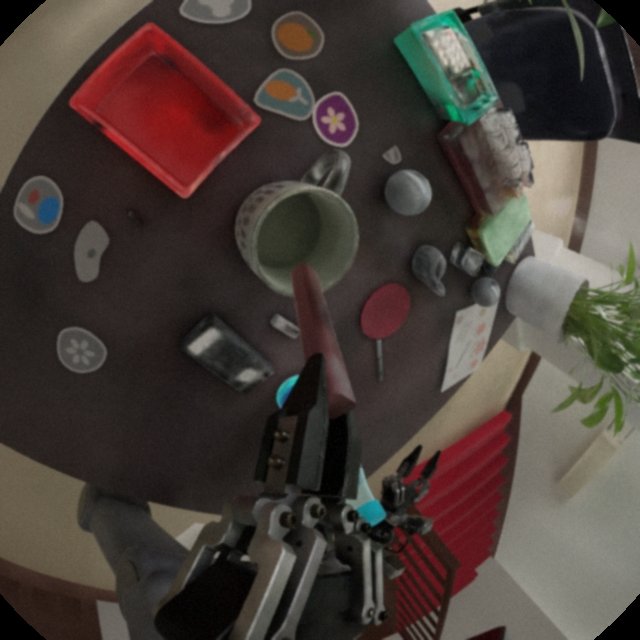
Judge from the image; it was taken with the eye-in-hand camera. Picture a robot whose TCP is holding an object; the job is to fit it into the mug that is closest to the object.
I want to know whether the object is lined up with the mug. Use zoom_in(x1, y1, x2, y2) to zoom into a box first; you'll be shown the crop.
zoom_in(180, 150, 460, 430)
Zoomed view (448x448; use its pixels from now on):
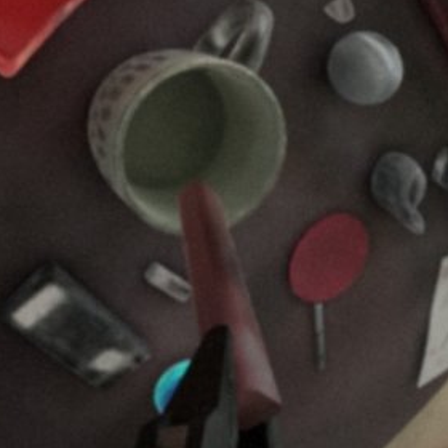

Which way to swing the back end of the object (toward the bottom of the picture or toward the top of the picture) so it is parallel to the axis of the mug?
Up

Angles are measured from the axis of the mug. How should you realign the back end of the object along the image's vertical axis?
Tilt it up

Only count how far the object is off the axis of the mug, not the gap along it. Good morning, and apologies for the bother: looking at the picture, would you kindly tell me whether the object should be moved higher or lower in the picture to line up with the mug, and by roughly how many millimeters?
Higher, by 11.8 mm

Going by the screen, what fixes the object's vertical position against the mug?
Bring it higher
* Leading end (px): (198, 198)
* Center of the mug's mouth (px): (206, 151)
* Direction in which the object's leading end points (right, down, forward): [-0.16, -0.61, 0.77]
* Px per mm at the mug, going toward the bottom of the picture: 1.9
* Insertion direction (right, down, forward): [-0.40, -0.46, 0.79]
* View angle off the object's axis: 29.7 degrees
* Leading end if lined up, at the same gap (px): (234, 168)
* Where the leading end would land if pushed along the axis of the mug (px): (174, 177)
